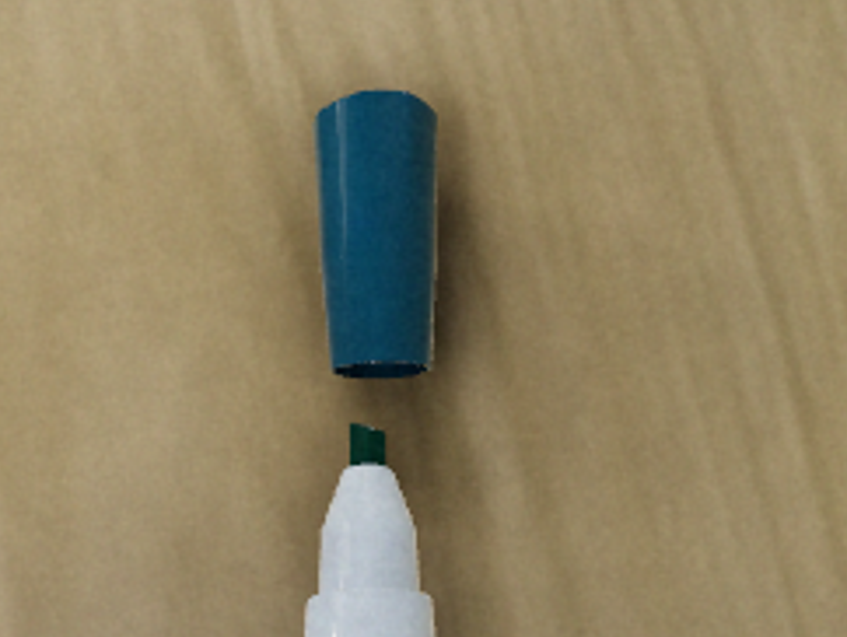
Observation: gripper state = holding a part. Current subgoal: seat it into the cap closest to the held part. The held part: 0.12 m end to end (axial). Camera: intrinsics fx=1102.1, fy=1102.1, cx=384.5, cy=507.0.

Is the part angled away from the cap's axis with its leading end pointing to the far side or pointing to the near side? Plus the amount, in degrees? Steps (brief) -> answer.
If it were straight, the part would be seen about 83° from end-on
It's seen about 68° from end-on
Its rear end leans 83 - 68 = 15° to the near side, so its leading end points to the far side
Answer: Far side, 15°
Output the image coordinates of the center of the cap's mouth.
(380, 370)
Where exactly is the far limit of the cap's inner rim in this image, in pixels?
(380, 378)
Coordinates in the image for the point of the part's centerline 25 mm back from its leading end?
(365, 606)
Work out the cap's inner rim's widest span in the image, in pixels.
94 px
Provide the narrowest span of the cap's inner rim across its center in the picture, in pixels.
16 px
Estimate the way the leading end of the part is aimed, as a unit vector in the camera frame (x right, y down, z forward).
[-0.01, -0.95, 0.30]
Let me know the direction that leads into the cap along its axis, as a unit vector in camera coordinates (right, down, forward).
[-0.03, -1.00, 0.05]
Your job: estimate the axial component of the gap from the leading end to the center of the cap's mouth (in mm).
7.4 mm
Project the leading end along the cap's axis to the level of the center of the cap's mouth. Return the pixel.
(362, 364)
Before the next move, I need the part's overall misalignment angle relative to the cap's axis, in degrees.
15°
